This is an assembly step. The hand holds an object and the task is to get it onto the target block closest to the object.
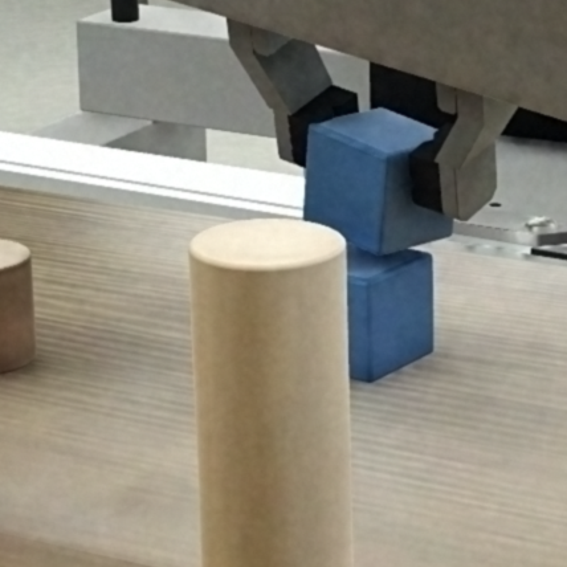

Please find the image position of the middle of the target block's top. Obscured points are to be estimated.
(357, 256)
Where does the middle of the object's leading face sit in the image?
(377, 230)
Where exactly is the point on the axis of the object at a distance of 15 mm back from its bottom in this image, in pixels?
(382, 176)
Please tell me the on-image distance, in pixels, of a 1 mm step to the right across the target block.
3.9
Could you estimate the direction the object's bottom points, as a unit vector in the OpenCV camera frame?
[-0.09, 0.92, 0.37]
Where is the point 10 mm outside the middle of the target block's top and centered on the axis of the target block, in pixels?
(356, 219)
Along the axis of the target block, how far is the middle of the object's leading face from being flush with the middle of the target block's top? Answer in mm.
4.7 mm
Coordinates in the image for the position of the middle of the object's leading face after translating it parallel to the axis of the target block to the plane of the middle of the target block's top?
(377, 247)
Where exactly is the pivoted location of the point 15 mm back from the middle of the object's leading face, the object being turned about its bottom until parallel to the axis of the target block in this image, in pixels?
(376, 175)
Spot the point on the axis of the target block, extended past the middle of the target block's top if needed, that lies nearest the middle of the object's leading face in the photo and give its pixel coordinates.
(356, 239)
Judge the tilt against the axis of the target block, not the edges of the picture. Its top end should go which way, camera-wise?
Away from the camera.
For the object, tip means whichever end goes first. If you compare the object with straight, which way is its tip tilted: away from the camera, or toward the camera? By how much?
Away from the camera, 3.3 degrees
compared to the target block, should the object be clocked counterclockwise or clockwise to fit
counterclockwise
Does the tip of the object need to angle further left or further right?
Further right
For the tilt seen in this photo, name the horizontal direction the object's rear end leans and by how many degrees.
Right, 6.4°
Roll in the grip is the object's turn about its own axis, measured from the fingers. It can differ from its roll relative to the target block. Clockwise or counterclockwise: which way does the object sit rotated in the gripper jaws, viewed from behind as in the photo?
Clockwise
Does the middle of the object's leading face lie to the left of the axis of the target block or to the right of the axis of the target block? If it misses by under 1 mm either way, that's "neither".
right
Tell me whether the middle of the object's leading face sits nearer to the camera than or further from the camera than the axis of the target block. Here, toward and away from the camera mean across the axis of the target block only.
further
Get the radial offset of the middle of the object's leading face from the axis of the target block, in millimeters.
9.3
